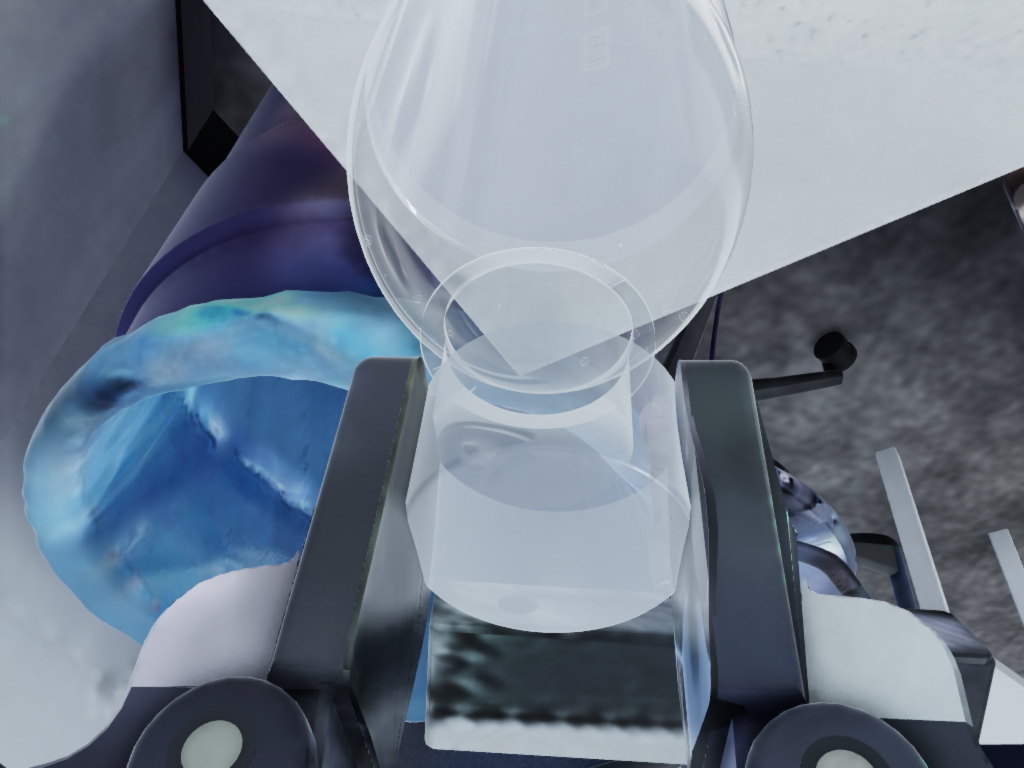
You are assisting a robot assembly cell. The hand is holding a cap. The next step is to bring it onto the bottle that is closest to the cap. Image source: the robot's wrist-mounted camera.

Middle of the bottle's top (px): [536, 351]
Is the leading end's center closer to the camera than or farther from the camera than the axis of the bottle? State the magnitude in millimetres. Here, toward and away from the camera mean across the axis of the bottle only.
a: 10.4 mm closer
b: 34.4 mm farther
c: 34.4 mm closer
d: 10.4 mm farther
a
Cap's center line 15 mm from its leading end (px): [548, 529]
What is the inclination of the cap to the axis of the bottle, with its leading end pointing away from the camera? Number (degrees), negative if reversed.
3
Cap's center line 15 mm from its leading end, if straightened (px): [548, 535]
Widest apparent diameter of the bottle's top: 236 px
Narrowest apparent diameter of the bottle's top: 174 px
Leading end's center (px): [552, 425]
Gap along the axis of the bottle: 23.4 mm
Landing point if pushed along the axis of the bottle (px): [557, 294]
